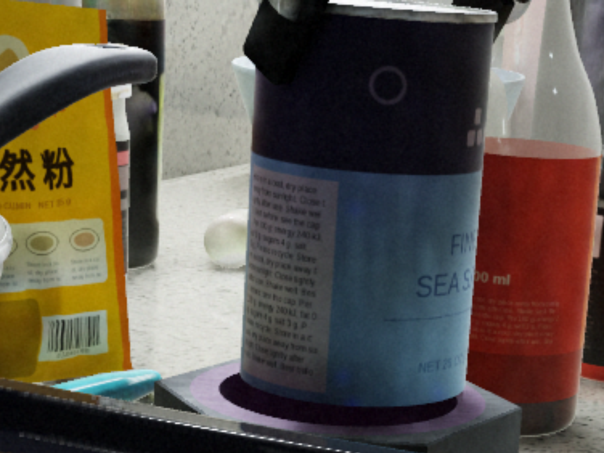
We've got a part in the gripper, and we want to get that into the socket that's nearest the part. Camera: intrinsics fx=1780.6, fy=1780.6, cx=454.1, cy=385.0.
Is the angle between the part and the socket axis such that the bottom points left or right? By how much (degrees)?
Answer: right, 0.3°
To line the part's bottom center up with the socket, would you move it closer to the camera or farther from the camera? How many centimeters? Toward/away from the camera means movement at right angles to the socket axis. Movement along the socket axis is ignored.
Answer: Unclear from this view: somewhere between 0.8 cm closer and 0.2 cm farther. I'd look again from closer, or from another side.
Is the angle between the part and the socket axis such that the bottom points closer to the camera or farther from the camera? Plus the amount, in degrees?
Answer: closer, 0.6°
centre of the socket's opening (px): (338, 393)
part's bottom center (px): (352, 377)
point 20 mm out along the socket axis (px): (341, 341)
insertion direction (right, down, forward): [-0.08, 0.97, 0.25]
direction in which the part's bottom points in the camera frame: [-0.07, 0.97, 0.24]
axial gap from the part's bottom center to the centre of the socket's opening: 0.6 cm
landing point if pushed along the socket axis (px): (352, 392)
